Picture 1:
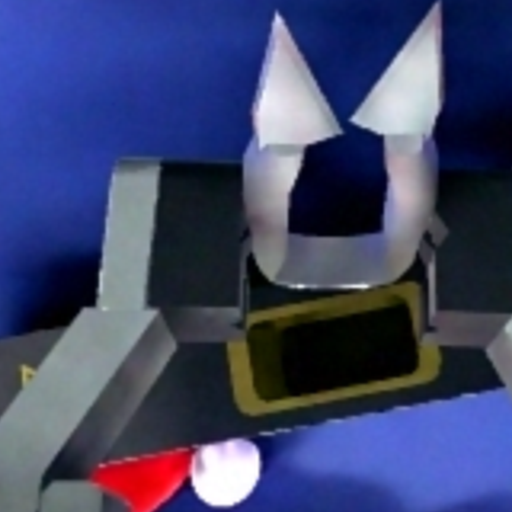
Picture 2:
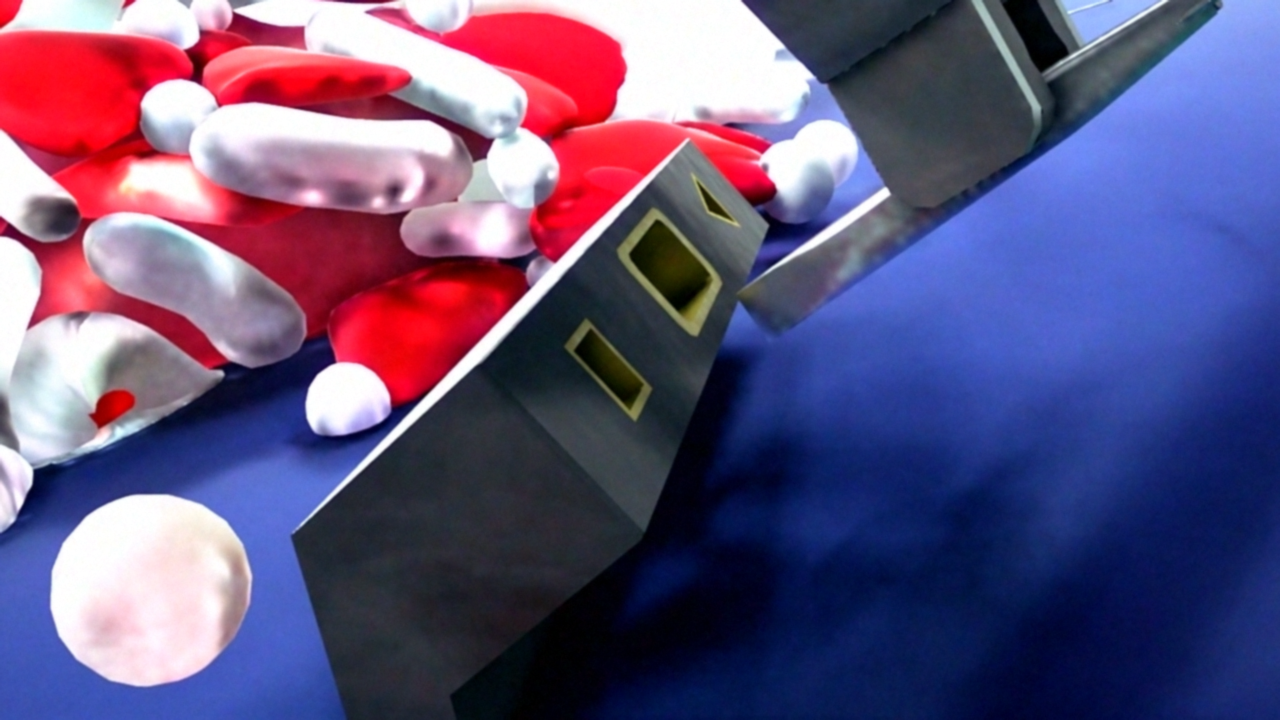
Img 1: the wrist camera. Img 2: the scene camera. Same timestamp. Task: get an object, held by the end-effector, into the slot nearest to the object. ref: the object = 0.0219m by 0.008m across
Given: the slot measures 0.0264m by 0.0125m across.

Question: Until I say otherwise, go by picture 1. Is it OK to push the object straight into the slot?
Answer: Not yet. Tilt the object's back end 11° left and 5° down in the image, pivoting on its leading end. Twist it 9° counterclockwise, as seen from its back end. Move the object 12.8 mm down in the image. Then guide it straight in.
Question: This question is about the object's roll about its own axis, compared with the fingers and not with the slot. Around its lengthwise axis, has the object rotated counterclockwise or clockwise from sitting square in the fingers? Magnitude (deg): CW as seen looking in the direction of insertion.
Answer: counterclockwise, 2°
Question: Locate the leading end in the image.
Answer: (332, 263)
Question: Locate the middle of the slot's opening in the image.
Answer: (331, 348)
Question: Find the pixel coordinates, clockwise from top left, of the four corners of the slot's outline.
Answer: (244, 324), (407, 292), (422, 372), (256, 404)
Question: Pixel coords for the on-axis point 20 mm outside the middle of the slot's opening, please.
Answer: (307, 346)
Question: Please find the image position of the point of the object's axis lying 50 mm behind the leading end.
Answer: (340, 183)
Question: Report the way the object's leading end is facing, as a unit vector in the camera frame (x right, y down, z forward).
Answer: [-0.08, 0.31, 0.95]
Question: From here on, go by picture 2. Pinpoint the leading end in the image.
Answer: (757, 314)
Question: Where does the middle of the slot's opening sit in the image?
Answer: (673, 267)
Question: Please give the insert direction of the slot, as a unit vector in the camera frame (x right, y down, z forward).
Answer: [-0.71, 0.62, 0.33]
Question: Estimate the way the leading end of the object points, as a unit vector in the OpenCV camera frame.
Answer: [-0.70, 0.51, 0.50]
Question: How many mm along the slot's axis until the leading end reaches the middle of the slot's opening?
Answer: 5.2 mm
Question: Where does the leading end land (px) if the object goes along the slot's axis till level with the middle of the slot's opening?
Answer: (729, 337)
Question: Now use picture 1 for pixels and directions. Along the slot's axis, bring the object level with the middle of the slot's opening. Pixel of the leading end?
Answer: (337, 266)
